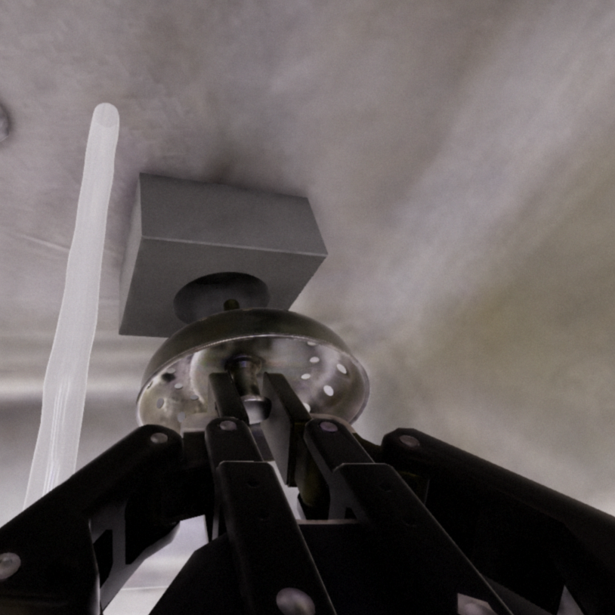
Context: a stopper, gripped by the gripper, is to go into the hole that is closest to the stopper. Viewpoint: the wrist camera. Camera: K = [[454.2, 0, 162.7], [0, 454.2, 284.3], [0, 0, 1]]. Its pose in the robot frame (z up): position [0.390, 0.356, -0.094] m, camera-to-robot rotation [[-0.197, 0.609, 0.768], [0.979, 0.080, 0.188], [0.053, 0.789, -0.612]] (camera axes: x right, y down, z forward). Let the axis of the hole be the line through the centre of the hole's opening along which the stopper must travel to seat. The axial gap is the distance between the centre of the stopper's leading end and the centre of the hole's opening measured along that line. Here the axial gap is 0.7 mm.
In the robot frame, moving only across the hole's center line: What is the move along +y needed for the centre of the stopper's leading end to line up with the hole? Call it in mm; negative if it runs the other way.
-4
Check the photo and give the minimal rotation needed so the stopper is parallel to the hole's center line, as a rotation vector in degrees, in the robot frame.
[-4, 9, 0]
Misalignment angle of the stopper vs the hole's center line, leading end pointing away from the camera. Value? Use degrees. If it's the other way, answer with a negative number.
+10
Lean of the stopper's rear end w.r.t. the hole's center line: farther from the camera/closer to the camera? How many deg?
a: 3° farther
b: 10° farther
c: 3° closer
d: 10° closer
d
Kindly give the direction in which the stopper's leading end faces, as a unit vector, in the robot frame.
[0.15, 0.06, -0.99]
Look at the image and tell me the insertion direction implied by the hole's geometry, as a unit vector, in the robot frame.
[0.00, 0.00, -1.00]
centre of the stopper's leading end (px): (230, 303)
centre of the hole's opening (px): (221, 302)
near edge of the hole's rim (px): (215, 273)
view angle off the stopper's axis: 46°
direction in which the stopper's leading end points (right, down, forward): [-0.02, -0.68, 0.73]
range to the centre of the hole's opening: 19.5 cm
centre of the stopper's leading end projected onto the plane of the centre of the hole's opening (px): (230, 301)
